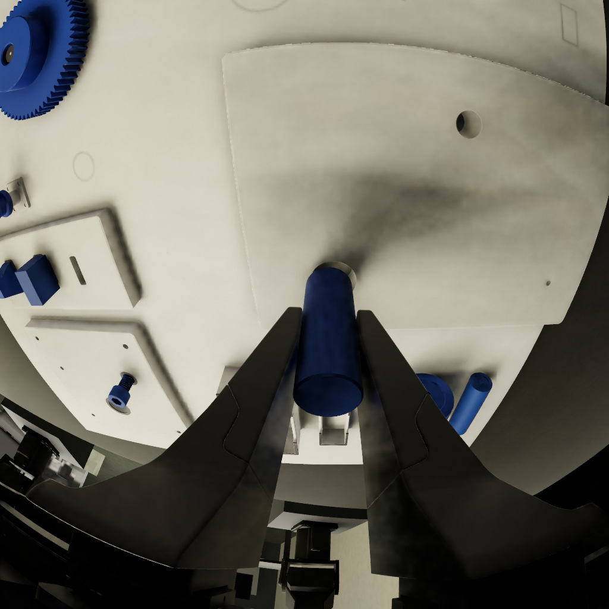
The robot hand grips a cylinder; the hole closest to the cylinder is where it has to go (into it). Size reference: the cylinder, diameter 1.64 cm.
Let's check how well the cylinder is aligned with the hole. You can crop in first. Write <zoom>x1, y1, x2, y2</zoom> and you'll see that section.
<zoom>200, 210, 420, 430</zoom>
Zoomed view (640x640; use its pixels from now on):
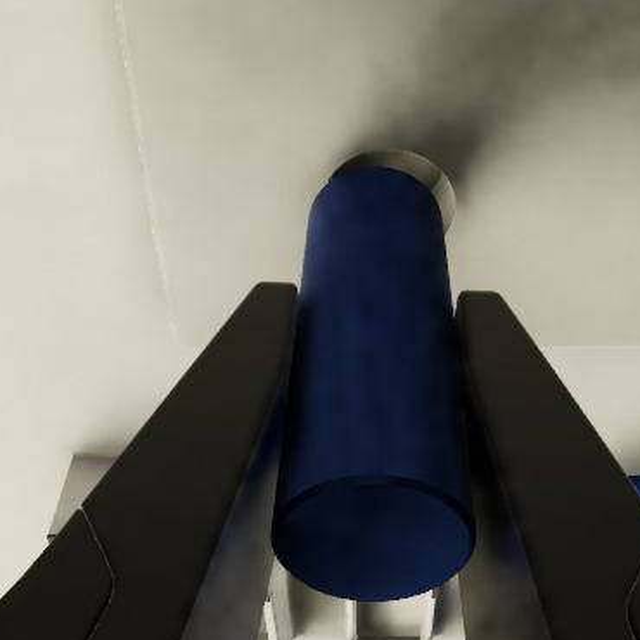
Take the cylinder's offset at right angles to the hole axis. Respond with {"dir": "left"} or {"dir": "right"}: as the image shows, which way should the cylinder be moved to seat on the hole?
{"dir": "right"}
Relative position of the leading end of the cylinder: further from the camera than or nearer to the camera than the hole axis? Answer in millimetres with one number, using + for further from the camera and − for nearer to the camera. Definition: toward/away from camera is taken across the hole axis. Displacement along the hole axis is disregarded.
-0.4
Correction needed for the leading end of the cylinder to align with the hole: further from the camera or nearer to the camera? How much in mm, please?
0.4 mm further
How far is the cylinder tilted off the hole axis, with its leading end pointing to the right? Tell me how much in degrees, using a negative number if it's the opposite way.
0
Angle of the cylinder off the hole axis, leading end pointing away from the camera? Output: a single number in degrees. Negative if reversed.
2
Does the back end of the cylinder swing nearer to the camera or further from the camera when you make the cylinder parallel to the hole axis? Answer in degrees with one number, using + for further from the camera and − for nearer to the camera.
2
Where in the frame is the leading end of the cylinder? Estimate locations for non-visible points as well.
(375, 224)
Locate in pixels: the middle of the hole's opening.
(388, 208)
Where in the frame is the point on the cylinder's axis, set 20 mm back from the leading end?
(375, 324)
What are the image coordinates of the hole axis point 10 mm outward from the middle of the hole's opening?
(389, 254)
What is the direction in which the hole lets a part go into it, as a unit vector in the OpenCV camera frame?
[0.06, -0.60, 0.80]
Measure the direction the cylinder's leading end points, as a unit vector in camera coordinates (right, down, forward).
[0.07, -0.57, 0.82]
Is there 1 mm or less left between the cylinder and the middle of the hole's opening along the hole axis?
No
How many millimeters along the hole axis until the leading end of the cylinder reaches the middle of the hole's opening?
4.2 mm
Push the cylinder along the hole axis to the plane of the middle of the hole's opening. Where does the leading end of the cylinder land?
(375, 206)
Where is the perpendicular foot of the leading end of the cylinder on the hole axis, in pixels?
(388, 226)
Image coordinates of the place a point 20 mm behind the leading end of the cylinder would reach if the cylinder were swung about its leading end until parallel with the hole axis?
(375, 329)
